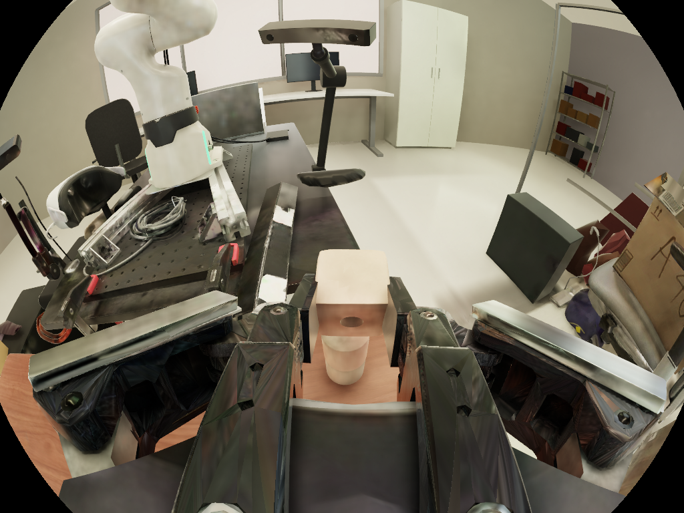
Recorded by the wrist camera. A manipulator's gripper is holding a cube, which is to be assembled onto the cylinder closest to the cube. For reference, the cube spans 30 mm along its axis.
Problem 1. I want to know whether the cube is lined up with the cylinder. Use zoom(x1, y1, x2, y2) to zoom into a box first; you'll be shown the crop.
zoom(240, 220, 440, 420)
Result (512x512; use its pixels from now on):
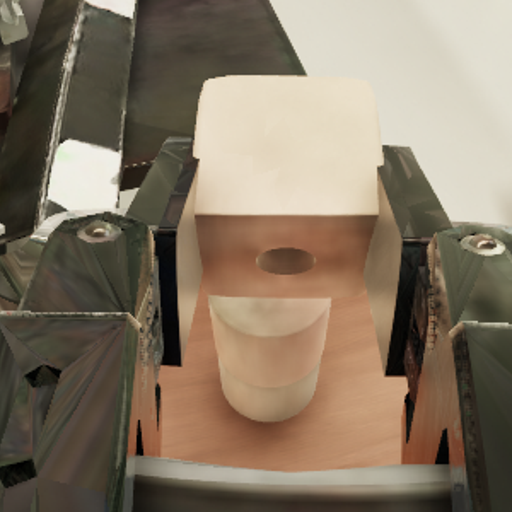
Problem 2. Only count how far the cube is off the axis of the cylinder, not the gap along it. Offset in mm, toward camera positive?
5.0 mm
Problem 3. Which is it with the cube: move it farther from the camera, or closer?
Move it farther from the camera, 5.0 mm.
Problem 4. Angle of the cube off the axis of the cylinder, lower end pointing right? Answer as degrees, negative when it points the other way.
0
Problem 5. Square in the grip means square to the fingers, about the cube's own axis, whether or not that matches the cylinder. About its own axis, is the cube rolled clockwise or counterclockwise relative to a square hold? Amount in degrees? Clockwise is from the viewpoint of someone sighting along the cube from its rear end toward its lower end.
Counterclockwise, 1°
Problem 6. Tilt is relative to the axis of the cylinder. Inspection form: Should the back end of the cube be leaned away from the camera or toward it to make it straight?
The back end should be leaned 7° away from the camera.
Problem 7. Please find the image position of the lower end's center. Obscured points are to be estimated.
[284, 233]
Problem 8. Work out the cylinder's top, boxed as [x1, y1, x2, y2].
[206, 231, 333, 337]
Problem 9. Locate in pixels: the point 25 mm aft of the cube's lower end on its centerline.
[287, 157]
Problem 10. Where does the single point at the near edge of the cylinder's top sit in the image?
[268, 337]
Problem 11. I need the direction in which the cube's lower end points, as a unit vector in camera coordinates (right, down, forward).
[0.01, 0.67, 0.75]
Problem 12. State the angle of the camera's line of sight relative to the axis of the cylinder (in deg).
33°
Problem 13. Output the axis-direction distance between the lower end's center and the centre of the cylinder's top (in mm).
25.0 mm
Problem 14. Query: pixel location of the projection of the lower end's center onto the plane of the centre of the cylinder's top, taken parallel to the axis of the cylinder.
[282, 300]
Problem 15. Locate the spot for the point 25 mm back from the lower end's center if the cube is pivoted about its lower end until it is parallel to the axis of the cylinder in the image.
[286, 142]
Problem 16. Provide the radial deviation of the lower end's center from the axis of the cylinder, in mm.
5.8 mm
